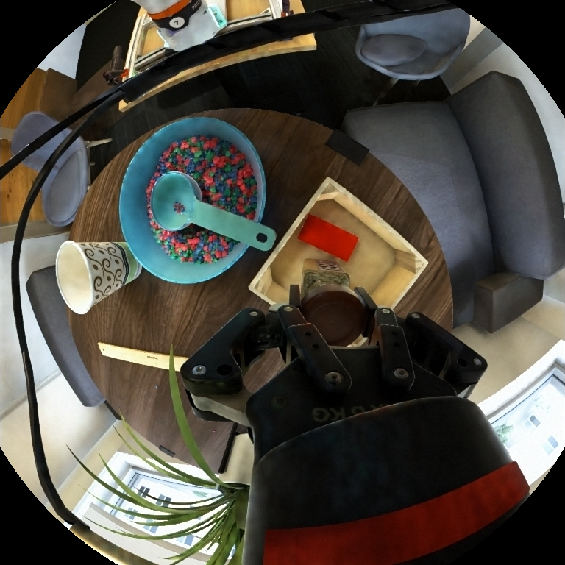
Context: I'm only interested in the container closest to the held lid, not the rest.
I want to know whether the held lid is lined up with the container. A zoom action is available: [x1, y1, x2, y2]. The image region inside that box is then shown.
[280, 250, 390, 360]
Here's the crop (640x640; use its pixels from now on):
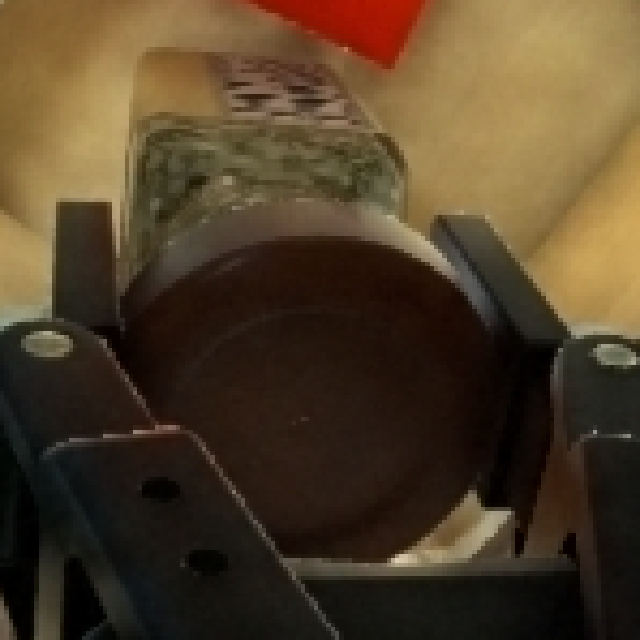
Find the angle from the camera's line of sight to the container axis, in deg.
21°
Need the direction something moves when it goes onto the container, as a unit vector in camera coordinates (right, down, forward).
[0.09, -0.25, 0.96]
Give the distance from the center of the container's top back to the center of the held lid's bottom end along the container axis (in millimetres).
22 mm
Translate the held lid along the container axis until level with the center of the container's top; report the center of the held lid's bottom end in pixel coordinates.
(272, 314)
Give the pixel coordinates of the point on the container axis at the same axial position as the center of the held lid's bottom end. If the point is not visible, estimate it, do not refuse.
(290, 394)
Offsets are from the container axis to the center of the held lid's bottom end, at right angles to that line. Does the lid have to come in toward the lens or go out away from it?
out
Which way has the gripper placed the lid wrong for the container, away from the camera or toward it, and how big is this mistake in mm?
Toward the camera, 2 mm.
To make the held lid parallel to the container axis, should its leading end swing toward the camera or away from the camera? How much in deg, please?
away, 7°
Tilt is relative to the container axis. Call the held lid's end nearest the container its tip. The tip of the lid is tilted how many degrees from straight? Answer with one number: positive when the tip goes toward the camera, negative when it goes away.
+7°
